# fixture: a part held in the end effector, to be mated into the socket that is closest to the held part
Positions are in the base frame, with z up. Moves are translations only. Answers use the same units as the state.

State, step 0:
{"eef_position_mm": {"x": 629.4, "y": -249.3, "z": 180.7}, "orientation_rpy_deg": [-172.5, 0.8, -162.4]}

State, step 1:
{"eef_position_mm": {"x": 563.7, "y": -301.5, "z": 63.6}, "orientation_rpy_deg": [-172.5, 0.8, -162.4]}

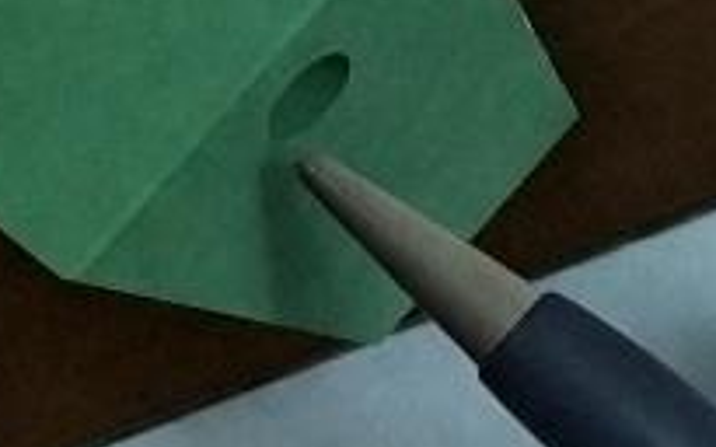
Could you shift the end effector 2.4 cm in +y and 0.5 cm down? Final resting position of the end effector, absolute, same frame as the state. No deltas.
{"x": 563.7, "y": -277.5, "z": 58.6}
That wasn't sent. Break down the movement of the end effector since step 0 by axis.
{"x": -65.7, "y": -52.2, "z": -117.1}
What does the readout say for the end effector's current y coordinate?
-301.5 mm
